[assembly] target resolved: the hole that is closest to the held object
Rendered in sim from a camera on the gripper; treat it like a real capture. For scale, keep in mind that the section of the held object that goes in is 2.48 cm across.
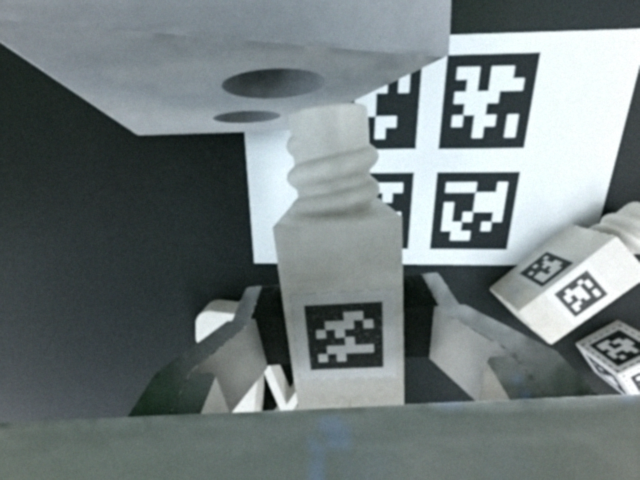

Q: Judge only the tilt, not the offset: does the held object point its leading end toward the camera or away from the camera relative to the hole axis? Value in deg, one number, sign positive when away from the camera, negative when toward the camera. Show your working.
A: If it were straight, the held object would be seen about 80° from end-on
It's seen about 81° from end-on
Its back end leans 81 - 80 = 1° away from the camera, so its leading end points toward the camera
Final answer: -1
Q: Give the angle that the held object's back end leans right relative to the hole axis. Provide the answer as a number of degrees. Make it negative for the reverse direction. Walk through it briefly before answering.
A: Leading end at (327, 111)
50 mm back along its center line: (341, 289)
If it were straight, that would be at (339, 291)
The difference has a component of 2.0 px right
At about 3.31 px/mm, that's 2.0 / 3.31 = 0.6 mm
Its back end leans asin(0.6 / 50) = 1° that way, so its leading end points left
Final answer: +1
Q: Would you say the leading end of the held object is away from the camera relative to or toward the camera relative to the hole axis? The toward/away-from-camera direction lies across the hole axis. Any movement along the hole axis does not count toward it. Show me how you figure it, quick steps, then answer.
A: Leading end at (327, 111), hole at (274, 86)
Gap along the axis ≈ 7.7 mm
Pushed straight in, it lands at (325, 77)
Its miss has a component of 5.0 px toward the camera
Scale that way ≈ 1.16 px/mm
Offset = 5.0 / 1.16 = 4.3 mm
Final answer: Toward
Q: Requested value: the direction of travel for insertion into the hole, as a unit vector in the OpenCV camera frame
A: [-0.08, -0.96, -0.26]
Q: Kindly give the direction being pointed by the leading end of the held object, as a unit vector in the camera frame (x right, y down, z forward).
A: [-0.09, -0.96, -0.27]
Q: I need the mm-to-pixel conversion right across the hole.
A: 3.8
